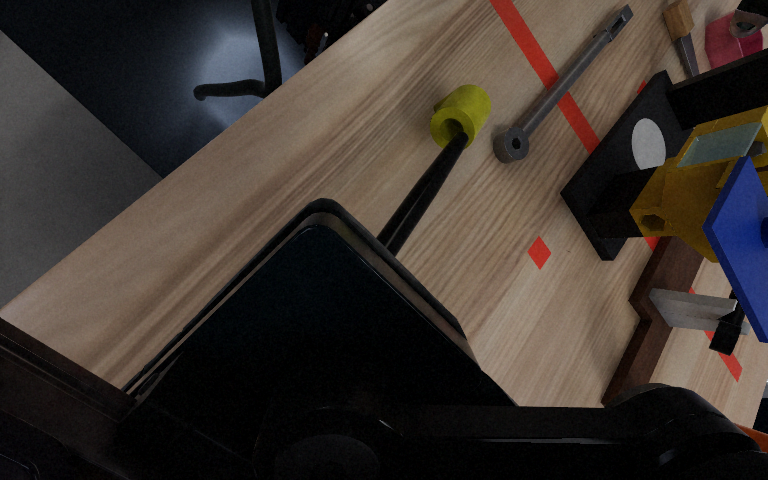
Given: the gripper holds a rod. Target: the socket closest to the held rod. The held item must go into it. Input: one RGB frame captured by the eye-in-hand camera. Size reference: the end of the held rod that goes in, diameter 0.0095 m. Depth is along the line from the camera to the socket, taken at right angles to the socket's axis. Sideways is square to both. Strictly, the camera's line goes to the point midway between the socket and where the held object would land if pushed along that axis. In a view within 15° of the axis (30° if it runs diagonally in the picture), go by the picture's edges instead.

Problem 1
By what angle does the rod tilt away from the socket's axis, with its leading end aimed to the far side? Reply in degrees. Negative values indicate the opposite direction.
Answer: -5.5

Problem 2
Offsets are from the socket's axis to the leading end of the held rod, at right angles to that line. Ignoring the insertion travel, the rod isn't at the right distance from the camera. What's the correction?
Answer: Move it farther from the camera.

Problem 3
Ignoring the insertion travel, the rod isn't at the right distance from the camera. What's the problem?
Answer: It's too close to the camera.

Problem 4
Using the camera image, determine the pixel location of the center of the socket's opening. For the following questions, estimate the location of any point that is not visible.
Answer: (451,130)

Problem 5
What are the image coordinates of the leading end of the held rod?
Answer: (463,136)

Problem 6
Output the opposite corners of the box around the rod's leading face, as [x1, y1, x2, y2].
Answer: [456, 129, 469, 142]

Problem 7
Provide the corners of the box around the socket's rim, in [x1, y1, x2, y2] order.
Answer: [439, 118, 463, 142]

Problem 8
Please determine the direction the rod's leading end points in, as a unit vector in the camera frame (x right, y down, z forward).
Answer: [0.50, -0.71, 0.50]

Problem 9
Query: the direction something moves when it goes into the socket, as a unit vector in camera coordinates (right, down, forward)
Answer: [0.47, -0.67, 0.58]

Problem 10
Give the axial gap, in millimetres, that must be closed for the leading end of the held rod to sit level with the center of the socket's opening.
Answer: 5 mm

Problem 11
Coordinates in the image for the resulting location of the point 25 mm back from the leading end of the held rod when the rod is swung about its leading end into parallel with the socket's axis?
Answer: (446,160)

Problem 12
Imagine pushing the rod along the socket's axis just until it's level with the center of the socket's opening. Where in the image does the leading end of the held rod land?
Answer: (466,131)
